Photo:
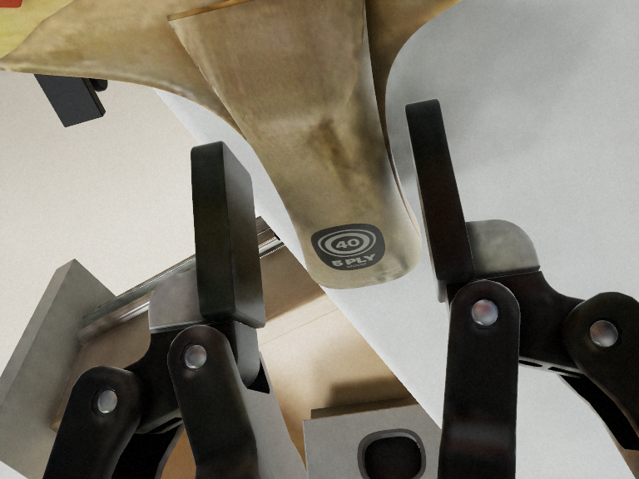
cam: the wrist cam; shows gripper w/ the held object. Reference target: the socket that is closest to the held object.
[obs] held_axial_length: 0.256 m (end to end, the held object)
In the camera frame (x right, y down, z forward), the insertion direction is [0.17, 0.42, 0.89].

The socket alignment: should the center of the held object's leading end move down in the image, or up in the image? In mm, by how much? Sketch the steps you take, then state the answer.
Leading end at (362, 246), socket at (391, 457)
Gap along the axis ≈ 289.3 mm
Pushed straight in, it lands at (408, 419)
Its miss has a component of 38.0 px up in the image
Scale that way ≈ 1.53 px/mm
Offset = 38.0 / 1.53 = 24.8 mm
Answer: 24.8 mm down
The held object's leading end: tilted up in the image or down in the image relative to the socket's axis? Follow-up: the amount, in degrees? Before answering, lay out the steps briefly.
Leading end at (362, 246)
50 mm back along its center line: (334, 156)
If it were straight, that would be at (336, 151)
The difference has a component of 4.8 px down in the image
At about 3.94 px/mm, that's 4.8 / 3.94 = 1.2 mm
Its rear end leans asin(1.2 / 50) = 1° that way, so its leading end points up in the image
Answer: 1 degree up
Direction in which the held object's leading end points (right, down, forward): [0.18, 0.39, 0.90]
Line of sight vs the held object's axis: 24 degrees
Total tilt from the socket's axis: 2 degrees
